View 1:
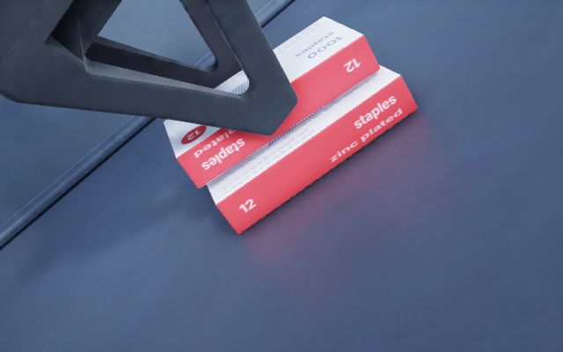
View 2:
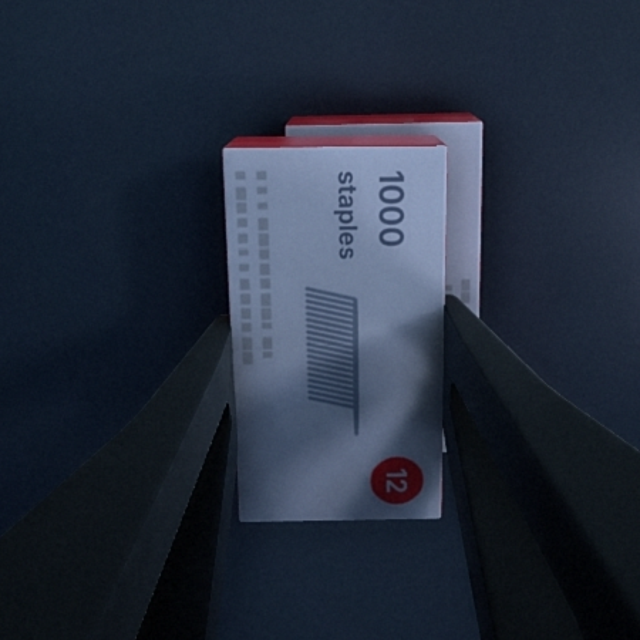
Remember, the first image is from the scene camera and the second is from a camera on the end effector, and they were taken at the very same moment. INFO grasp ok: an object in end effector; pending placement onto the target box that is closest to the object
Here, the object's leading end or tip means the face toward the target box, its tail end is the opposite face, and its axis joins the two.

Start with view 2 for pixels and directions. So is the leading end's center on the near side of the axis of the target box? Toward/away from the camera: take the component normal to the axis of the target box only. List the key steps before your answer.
View 2: leading end at (338, 312), target box at (385, 297)
View 1: leading end at (275, 112), target box at (291, 122)
Let g be the gap along the axis, d the offset away from view 2's camera, and s the offset to the right in view 2
s ≈ -9.1 mm
In view 2 it looks 1.8 mm out along the axis: 0.4 g + 0.91 d + 0.09 s = 1.8
In view 1 it looks 5.6 mm out along the axis: 0.92 g - 0.04 d - 0.38 s = 5.6
Solving: g = 2.4 mm, d = 1.8 mm
So: No

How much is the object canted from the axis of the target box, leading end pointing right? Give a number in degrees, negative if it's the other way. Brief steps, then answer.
Leading end at (338, 312)
10 mm back along its center line: (337, 336)
If it were straight, that would be at (336, 337)
The difference has a component of 1.4 px right
At about 5.78 px/mm, that's 1.4 / 5.78 = 0.2 mm
Its tail end leans asin(0.2 / 10) = 1° that way, so its leading end points left
So: -1
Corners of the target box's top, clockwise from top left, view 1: (195, 163), (356, 52), (402, 74), (213, 204)
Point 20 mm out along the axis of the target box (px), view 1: (258, 71)
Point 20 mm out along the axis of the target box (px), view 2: (391, 348)
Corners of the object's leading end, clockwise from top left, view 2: (234, 136), (436, 134), (431, 472), (248, 475)
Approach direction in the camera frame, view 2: [0.01, -0.19, 0.98]
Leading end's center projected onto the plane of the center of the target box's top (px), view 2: (338, 307)
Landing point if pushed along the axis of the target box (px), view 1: (278, 118)

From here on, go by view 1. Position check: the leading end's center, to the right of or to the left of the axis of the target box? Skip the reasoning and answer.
Left
